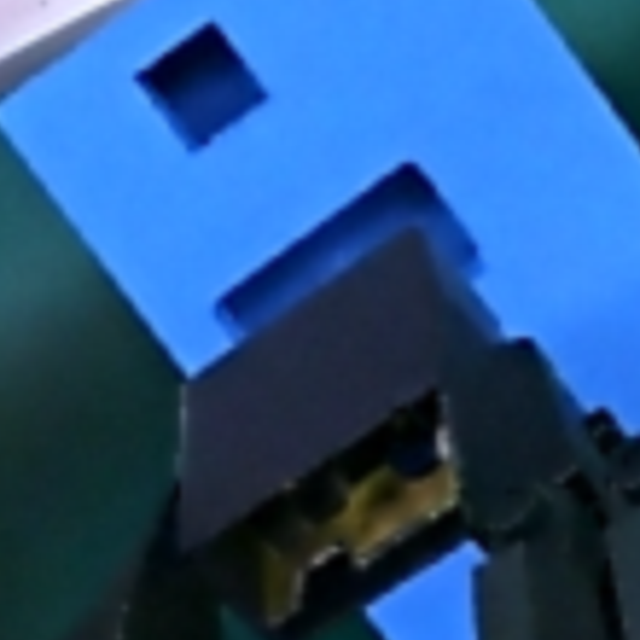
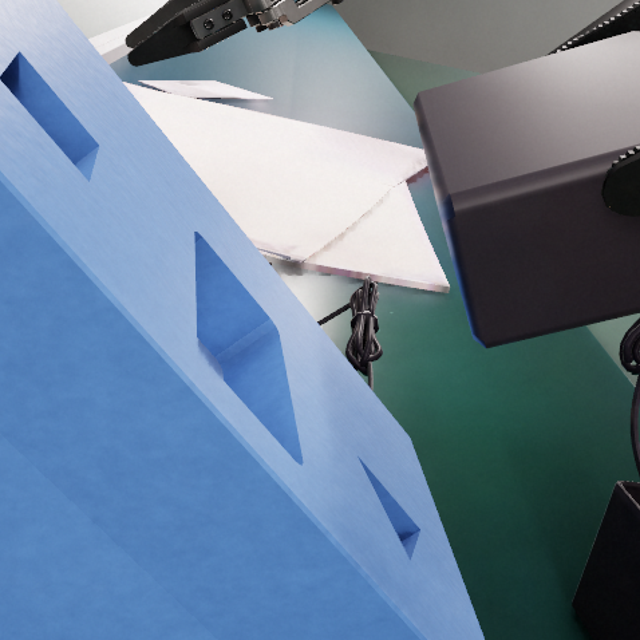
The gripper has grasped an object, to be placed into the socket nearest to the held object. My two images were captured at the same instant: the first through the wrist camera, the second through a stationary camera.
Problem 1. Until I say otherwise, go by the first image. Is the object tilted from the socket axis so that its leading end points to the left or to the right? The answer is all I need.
left

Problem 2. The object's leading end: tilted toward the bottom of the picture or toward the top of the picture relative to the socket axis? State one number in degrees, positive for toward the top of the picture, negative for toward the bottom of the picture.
20

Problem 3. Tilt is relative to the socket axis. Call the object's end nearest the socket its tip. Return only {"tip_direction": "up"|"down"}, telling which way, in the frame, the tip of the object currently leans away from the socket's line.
{"tip_direction": "up"}

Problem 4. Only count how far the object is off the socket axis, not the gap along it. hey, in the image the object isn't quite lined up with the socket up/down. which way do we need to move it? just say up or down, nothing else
up

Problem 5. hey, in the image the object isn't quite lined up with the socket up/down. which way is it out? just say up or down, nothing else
down
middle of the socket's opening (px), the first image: x=350, y=286
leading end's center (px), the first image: x=340, y=350
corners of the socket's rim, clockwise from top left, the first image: x=206, y=306, x=411, y=156, x=493, y=266, x=288, y=416
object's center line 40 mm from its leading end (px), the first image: x=368, y=520
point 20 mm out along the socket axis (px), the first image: x=352, y=310
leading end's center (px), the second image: x=440, y=211
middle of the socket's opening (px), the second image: x=244, y=337
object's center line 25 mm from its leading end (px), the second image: x=594, y=171
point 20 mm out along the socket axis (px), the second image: x=337, y=273
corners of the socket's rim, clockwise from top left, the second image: x=194, y=226, x=278, y=327, x=305, y=472, x=197, y=351
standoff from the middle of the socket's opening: 40.2 mm
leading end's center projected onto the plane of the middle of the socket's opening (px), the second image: x=245, y=345
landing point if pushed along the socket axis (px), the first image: x=337, y=296

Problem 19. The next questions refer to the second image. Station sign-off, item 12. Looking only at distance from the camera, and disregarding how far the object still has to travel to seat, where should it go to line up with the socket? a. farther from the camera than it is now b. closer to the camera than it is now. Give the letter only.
a

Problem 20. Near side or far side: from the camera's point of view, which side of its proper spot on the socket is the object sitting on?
Near side

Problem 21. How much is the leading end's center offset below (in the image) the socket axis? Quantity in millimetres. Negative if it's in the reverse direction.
1.3

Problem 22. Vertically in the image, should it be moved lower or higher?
Higher
